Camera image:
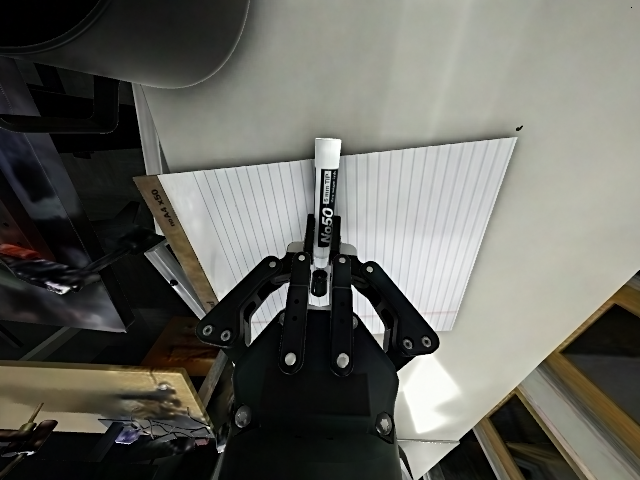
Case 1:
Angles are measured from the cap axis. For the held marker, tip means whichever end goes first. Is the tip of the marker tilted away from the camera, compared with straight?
Yes

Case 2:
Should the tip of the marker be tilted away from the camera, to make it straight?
No

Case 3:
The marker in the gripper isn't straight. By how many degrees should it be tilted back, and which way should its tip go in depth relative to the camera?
2°, tip toward the camera
